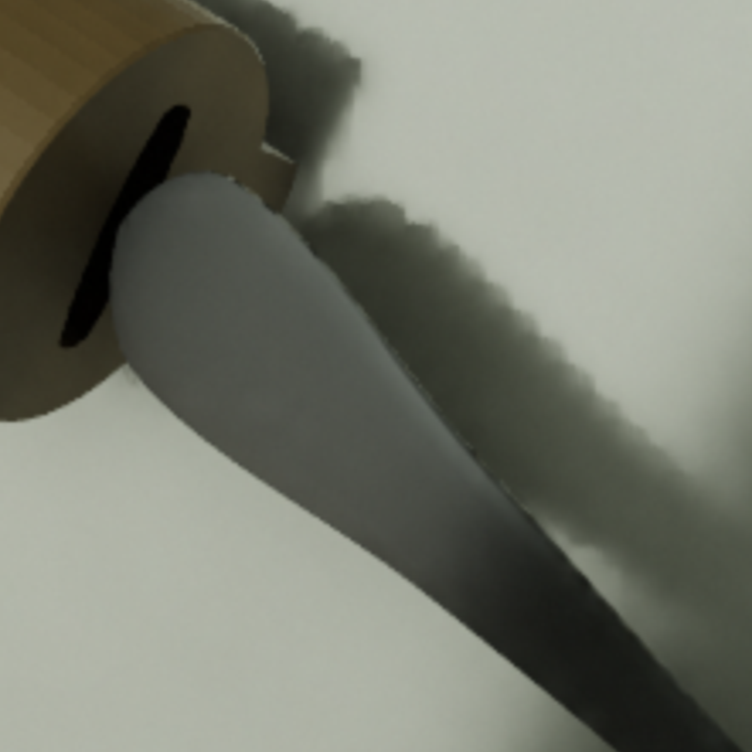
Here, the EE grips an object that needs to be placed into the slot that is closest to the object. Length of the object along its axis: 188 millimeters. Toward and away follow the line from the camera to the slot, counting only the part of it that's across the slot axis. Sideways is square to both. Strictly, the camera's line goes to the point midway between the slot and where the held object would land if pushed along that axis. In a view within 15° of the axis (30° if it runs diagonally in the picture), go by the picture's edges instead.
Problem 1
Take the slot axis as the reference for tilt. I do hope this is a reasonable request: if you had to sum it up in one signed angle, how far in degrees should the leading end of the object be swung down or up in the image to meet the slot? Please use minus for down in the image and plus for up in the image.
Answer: -5.7°
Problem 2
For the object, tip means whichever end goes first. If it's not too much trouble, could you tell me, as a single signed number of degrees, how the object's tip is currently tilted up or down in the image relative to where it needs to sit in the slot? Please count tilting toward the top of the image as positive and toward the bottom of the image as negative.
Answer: +5.7°
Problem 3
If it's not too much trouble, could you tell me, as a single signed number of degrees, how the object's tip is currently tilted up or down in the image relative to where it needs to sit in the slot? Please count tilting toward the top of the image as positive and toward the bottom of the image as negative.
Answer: +5.7°
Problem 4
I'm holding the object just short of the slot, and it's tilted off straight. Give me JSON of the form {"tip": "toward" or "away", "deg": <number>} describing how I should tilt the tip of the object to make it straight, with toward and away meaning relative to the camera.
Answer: {"tip": "toward", "deg": 10.9}
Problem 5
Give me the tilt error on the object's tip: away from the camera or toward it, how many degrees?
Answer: Away from the camera, 10.9°
